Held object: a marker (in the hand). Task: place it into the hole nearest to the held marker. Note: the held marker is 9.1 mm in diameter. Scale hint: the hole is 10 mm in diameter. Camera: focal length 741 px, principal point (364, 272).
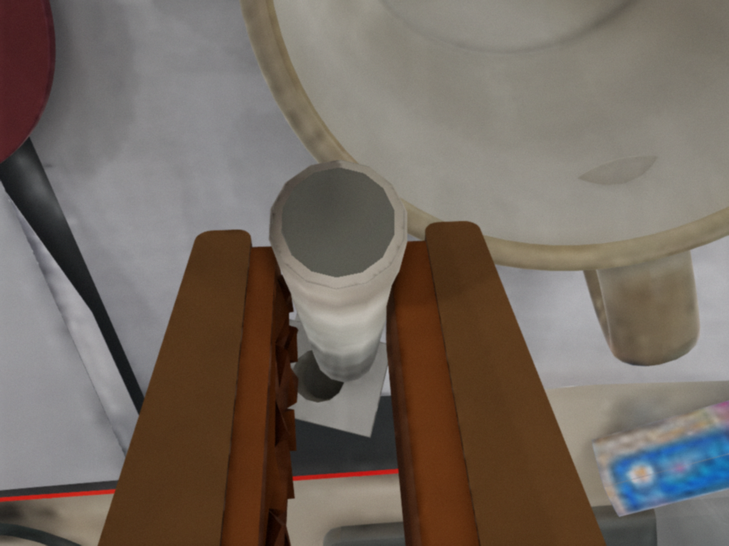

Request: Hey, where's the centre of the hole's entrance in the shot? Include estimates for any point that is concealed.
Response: (318, 375)
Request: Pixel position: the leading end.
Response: (345, 352)
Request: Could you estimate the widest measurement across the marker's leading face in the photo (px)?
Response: 61
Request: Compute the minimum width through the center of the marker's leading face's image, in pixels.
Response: 59
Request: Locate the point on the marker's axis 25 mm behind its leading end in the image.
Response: (343, 324)
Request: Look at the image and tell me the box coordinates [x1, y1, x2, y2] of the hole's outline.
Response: [292, 348, 344, 402]
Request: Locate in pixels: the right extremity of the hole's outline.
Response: (345, 375)
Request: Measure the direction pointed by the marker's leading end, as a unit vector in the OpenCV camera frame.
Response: [-0.02, 0.23, 0.97]
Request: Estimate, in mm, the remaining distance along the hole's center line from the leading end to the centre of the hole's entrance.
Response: Hard to tell from nearly end-on: roughly 26 to 41 mm. A look from the side would settle it.
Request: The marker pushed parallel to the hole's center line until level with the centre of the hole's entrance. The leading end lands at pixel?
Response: (346, 360)
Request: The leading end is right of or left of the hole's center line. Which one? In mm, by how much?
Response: 5.1 mm right
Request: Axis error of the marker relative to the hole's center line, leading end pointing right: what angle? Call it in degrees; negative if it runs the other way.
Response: 0
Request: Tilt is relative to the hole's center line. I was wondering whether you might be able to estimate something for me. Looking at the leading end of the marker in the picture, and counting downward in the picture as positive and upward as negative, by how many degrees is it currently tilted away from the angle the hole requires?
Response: +4°
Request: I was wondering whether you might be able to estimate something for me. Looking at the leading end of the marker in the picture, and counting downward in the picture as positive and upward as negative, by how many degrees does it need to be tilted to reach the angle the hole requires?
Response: -4°
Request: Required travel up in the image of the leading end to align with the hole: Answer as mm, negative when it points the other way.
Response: -2.9
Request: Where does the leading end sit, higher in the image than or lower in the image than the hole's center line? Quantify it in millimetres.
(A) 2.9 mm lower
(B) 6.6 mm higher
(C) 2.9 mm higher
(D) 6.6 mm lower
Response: C
